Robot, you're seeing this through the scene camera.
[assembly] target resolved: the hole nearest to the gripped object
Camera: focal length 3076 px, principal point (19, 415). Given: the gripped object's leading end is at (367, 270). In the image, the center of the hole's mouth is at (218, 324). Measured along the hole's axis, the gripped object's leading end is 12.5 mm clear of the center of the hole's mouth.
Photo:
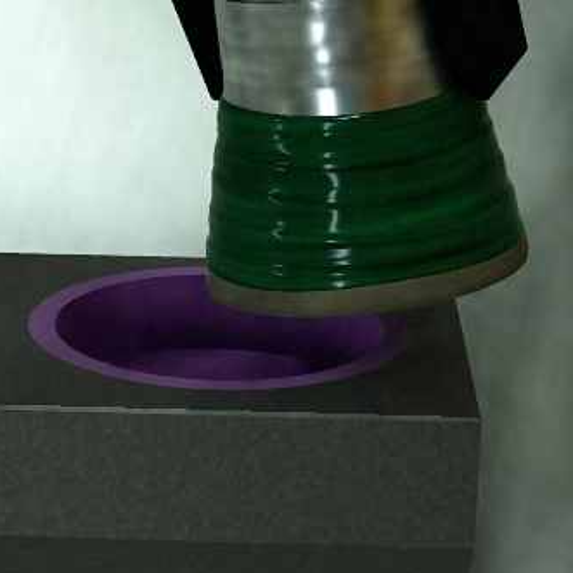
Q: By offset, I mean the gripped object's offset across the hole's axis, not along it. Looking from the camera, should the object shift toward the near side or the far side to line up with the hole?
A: Far side
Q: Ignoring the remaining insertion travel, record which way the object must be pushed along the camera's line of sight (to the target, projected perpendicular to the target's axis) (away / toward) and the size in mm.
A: Away, 4 mm
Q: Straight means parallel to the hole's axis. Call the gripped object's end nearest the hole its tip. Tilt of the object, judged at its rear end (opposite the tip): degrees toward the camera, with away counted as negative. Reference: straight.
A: -2°
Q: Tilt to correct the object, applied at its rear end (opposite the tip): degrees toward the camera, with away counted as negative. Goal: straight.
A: 2°
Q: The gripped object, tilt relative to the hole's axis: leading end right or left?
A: right
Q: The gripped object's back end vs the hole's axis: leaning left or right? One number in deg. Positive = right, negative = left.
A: -8
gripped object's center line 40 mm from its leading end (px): (343, 51)
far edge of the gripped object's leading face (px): (365, 228)
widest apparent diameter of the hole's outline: 329 px
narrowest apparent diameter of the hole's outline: 105 px
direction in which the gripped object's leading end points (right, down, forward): [0.14, 0.94, 0.30]
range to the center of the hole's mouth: 56.2 cm
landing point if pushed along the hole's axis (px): (364, 336)
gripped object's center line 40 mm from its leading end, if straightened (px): (377, 52)
